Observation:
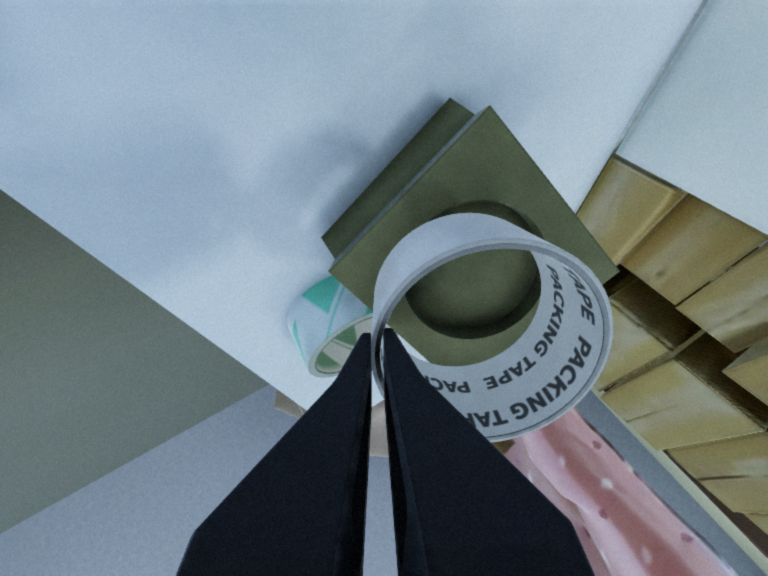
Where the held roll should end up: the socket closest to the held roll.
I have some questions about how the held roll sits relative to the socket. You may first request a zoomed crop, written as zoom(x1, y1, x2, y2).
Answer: zoom(290, 110, 610, 430)
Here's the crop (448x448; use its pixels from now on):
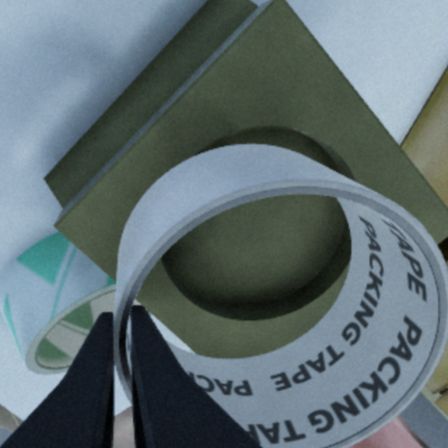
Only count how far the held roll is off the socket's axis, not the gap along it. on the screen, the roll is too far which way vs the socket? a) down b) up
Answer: a
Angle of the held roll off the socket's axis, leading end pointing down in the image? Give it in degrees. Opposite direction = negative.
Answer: -2
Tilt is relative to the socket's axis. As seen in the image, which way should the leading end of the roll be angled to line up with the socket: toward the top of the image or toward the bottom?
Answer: bottom
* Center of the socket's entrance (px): (259, 231)
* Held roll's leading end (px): (238, 266)
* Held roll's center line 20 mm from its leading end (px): (253, 293)
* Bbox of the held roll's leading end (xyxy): [117, 144, 361, 365]
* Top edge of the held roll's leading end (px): (250, 143)
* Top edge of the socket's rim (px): (270, 126)
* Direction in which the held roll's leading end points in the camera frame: [0.00, -0.38, 0.92]
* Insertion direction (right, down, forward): [0.00, -0.35, 0.94]
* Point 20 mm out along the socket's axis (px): (273, 247)
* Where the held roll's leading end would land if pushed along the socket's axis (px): (219, 235)
